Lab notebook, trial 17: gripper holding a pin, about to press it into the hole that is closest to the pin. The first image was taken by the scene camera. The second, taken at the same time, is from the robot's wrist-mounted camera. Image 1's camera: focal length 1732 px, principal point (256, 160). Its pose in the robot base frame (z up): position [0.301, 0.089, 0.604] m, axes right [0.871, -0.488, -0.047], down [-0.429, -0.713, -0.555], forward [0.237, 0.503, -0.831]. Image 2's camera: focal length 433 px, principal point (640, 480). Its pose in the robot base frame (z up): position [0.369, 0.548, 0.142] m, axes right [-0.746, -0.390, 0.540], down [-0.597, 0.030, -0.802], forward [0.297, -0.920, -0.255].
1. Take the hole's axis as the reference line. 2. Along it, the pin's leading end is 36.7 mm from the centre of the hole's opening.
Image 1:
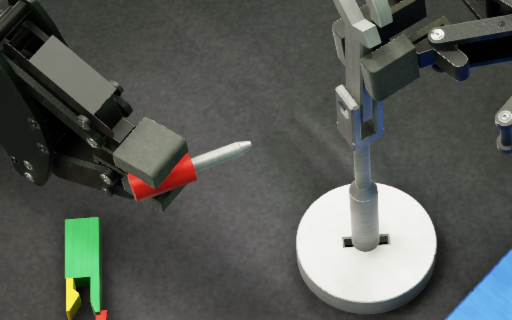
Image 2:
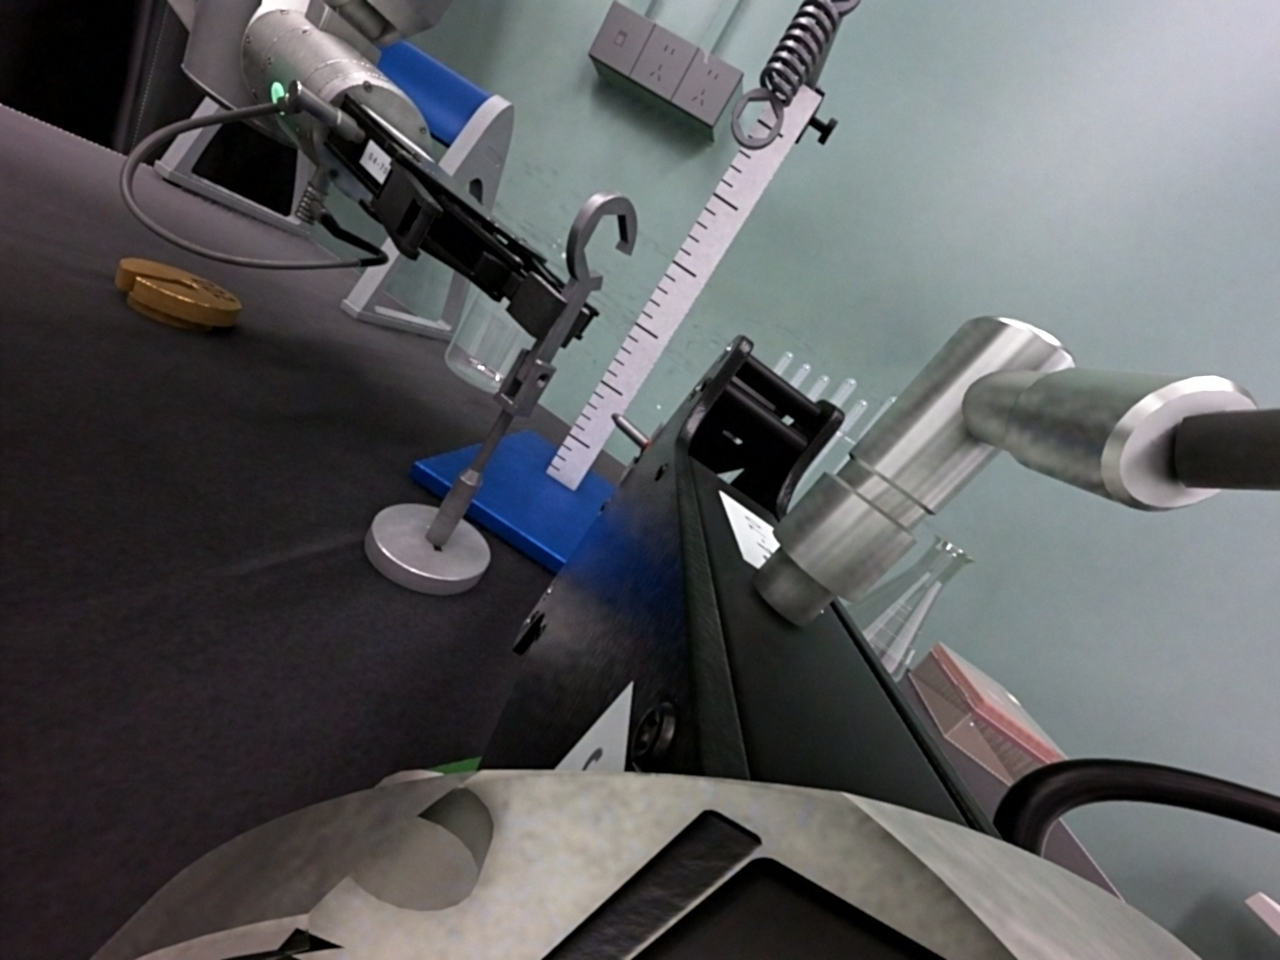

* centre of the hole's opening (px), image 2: (542, 380)
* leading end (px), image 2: (613, 415)
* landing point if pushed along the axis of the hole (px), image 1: (343, 97)
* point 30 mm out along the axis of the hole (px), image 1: (269, 147)
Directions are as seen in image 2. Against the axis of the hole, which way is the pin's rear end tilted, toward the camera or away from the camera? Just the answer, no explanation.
toward
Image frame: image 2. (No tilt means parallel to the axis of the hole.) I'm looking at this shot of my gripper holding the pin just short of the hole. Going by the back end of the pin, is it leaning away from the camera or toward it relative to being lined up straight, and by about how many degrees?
Toward the camera, 8°
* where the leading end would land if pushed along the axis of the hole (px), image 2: (551, 364)
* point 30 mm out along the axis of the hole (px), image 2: (591, 420)
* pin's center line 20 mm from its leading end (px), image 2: (646, 445)
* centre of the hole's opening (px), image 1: (343, 109)
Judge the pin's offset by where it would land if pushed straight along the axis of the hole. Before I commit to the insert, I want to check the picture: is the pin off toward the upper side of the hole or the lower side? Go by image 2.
It's off toward the upper side in the picture.
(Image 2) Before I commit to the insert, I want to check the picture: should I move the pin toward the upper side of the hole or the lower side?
Move it toward the lower side in the picture.
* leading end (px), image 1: (251, 144)
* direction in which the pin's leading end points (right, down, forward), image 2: [-0.65, -0.63, 0.42]
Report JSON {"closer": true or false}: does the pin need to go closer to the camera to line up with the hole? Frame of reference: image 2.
{"closer": false}
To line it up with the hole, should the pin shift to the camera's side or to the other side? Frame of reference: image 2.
the other side
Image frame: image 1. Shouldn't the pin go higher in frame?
No
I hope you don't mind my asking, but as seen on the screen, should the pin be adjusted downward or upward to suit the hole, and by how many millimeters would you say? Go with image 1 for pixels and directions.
Downward, 3.9 mm
